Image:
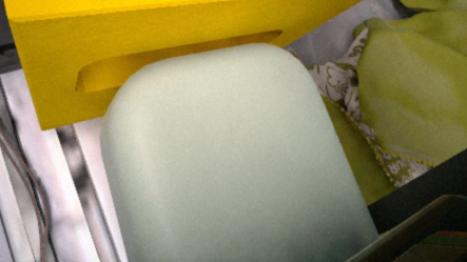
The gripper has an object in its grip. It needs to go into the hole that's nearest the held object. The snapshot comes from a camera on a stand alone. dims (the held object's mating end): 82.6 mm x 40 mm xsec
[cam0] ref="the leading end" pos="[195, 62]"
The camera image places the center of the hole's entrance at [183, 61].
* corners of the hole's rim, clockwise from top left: [80, 62], [292, 27], [241, 60], [73, 95]
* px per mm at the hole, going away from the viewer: 0.6
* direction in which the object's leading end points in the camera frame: [-0.30, -0.93, 0.21]
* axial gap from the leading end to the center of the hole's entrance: 0.2 cm
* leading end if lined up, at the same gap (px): [184, 66]
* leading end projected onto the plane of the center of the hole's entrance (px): [193, 57]
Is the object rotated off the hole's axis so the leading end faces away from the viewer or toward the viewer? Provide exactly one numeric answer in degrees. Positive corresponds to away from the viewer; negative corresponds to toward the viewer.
1
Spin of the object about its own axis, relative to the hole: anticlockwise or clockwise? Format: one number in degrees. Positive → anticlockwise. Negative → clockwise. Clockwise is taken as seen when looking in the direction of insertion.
0
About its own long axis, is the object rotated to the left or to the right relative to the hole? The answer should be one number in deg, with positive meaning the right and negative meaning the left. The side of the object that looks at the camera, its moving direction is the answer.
0
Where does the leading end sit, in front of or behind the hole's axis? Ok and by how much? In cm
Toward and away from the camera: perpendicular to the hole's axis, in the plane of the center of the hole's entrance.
in front, 0.2 cm
